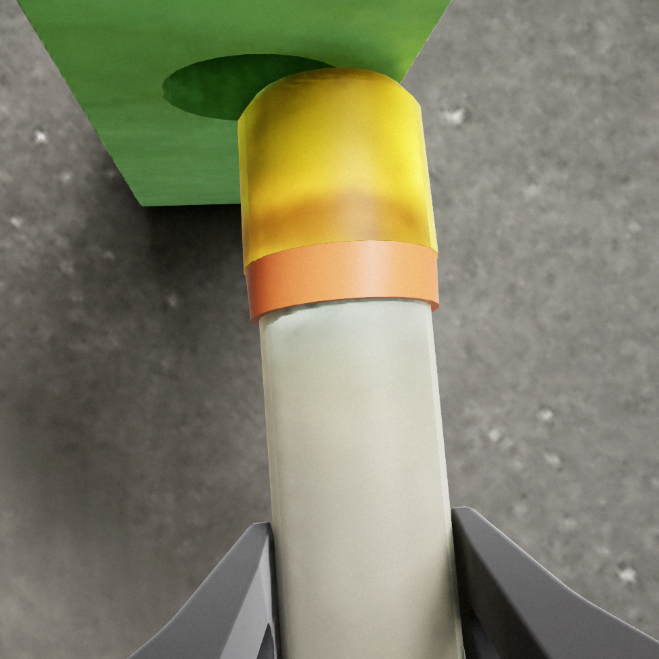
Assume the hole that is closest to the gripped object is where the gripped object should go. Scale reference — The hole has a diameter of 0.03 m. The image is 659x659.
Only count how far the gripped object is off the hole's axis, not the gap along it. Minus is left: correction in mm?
-11 mm

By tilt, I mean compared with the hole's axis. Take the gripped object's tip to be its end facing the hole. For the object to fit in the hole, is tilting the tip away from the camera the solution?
No

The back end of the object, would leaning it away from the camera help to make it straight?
Yes

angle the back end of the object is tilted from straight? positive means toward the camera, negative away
+6.5°

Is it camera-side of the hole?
Yes.
